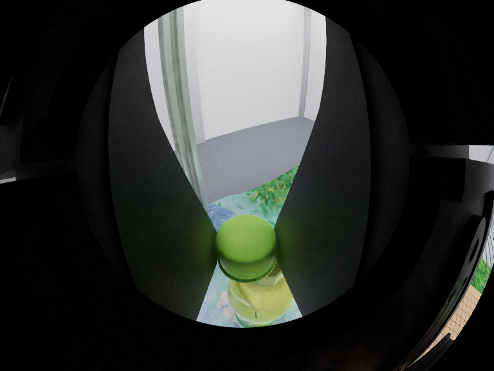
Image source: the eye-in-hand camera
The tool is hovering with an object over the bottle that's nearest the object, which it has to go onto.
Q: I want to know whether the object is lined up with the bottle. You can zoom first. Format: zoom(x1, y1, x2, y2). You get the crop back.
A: zoom(170, 190, 330, 350)
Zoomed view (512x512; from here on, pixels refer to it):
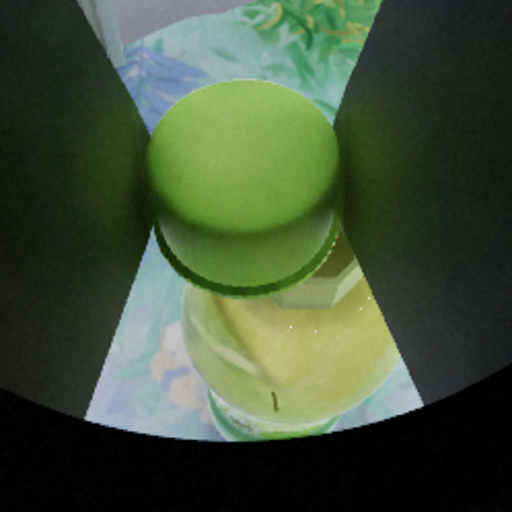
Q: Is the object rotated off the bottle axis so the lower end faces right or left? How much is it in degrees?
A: Right, 1°
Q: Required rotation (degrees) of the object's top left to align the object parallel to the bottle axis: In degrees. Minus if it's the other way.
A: -1
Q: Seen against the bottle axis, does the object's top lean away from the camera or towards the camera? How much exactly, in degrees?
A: Away, 1°
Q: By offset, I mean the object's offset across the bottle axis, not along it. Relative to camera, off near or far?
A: Near
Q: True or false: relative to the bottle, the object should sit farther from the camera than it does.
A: True
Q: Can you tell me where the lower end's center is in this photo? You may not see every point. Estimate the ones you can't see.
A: [246, 213]
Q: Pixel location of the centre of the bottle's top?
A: [311, 228]
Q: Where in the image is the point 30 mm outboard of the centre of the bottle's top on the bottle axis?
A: [325, 145]
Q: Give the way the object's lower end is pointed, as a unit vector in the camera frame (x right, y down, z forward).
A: [0.03, 0.79, 0.61]
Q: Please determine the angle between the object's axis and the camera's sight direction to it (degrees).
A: 30°
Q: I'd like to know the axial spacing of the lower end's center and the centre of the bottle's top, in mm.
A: 16.3 mm
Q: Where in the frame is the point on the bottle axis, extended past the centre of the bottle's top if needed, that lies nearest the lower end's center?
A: [318, 188]
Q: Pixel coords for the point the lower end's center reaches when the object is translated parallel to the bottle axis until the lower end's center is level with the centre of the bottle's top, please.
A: [247, 251]
